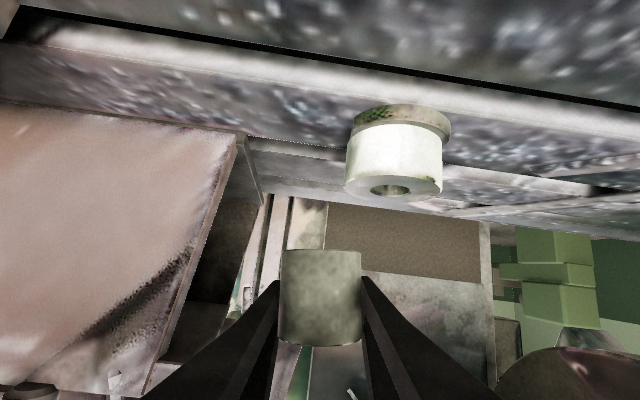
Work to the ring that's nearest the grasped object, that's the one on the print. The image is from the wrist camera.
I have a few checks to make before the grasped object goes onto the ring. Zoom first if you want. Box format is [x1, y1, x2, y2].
[180, 70, 510, 400]
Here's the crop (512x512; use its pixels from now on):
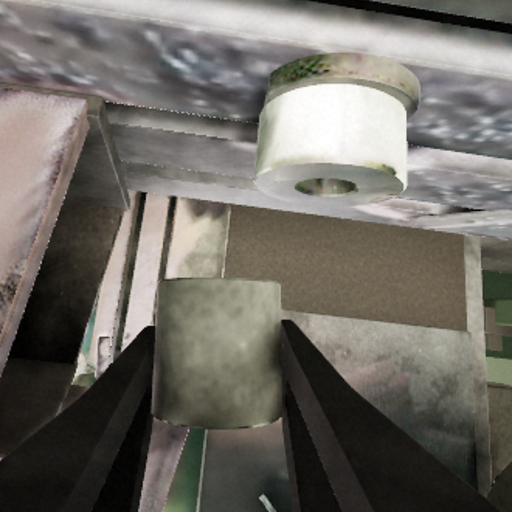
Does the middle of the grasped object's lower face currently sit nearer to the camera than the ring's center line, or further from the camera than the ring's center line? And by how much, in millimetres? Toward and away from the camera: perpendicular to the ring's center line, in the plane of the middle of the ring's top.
Further, 4.6 mm
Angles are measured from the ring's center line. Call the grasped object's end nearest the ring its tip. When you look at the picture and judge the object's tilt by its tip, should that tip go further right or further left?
The tip should go further right.
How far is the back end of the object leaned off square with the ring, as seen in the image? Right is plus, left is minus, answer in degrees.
6°
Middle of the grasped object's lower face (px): (218, 282)
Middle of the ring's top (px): (326, 188)
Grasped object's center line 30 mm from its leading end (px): (217, 399)
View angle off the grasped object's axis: 86 degrees
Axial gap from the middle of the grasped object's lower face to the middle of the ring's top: 28.2 mm
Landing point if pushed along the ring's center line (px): (229, 186)
